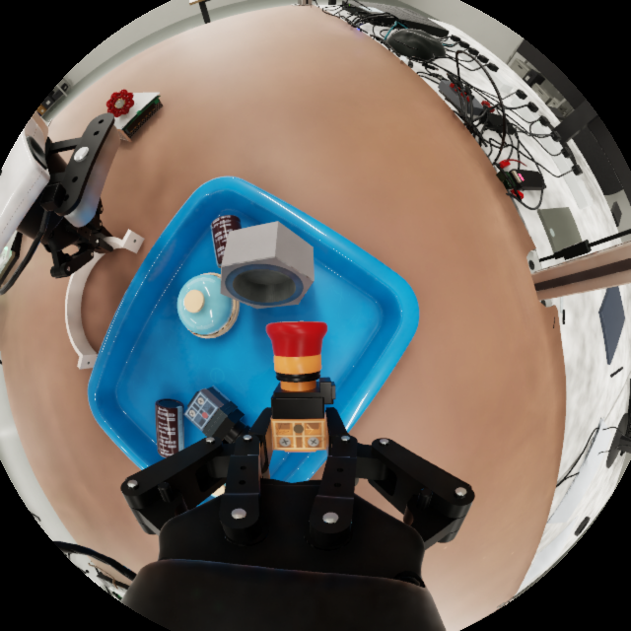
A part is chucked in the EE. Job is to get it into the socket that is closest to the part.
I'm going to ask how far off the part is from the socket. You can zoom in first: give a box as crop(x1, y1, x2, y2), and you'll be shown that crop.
crop(140, 200, 460, 520)
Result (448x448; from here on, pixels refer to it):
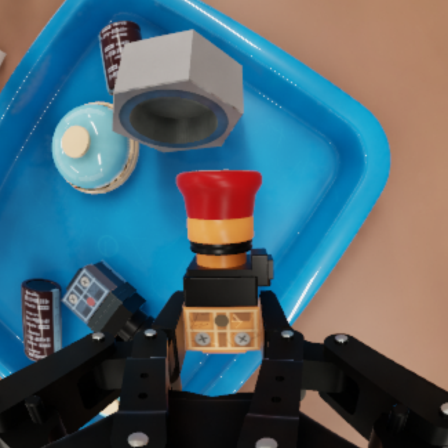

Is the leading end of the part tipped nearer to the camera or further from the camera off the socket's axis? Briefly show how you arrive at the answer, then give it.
If it were straight, the part would be seen about 67° from end-on
It's seen about 89° from end-on
Its back end leans 89 - 67 = 22° further from the camera, so its leading end points nearer to the camera
Final answer: nearer

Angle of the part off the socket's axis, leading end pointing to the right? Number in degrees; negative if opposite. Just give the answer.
-3
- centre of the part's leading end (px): (218, 170)
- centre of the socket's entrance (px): (173, 122)
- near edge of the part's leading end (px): (223, 169)
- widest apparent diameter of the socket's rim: 89 px
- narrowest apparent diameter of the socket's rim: 46 px
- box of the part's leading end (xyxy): [177, 168, 260, 171]
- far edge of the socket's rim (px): (174, 143)
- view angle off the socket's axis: 59 deg
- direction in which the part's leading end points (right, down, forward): [-0.02, -1.00, 0.05]
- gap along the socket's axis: 25.0 mm
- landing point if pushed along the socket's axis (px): (219, 121)
